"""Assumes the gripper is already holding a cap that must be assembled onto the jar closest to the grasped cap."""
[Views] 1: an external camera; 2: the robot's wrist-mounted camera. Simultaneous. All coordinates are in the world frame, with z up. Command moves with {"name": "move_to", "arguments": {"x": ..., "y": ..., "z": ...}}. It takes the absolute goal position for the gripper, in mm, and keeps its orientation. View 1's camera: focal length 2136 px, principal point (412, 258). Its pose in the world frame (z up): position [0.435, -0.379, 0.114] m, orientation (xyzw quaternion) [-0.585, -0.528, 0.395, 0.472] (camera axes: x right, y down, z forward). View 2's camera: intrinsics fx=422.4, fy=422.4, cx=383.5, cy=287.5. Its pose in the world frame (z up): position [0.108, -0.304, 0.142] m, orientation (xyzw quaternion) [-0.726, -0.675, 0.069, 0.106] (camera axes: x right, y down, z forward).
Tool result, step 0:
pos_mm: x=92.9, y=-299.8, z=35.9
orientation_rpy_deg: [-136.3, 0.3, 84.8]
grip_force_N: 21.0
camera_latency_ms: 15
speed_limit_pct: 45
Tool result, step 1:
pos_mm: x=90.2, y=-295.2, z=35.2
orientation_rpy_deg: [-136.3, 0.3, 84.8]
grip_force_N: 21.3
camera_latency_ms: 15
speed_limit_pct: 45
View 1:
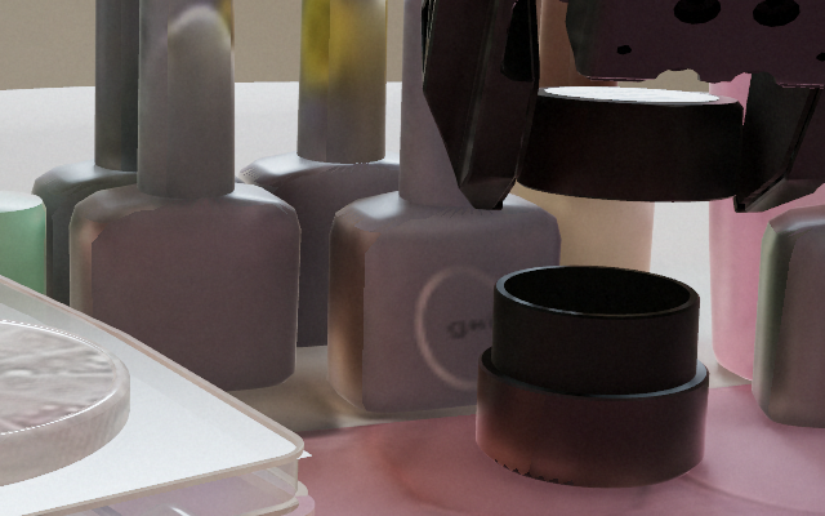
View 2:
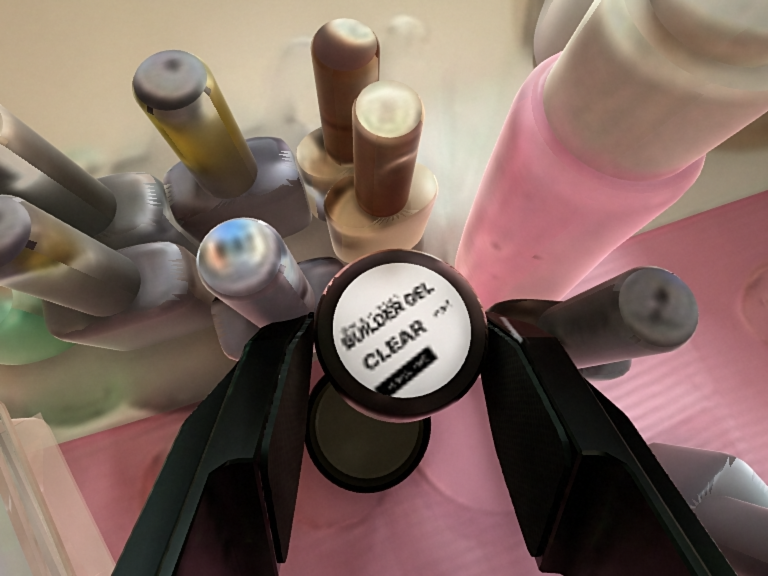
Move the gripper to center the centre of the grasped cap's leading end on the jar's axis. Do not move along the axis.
{"name": "move_to", "arguments": {"x": 109.2, "y": -303.9, "z": 35.2}}
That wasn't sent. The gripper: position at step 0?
x=92.9, y=-299.8, z=35.9
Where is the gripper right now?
x=90.2, y=-295.2, z=35.2
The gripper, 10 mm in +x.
{"name": "move_to", "arguments": {"x": 100.2, "y": -295.2, "z": 35.2}}
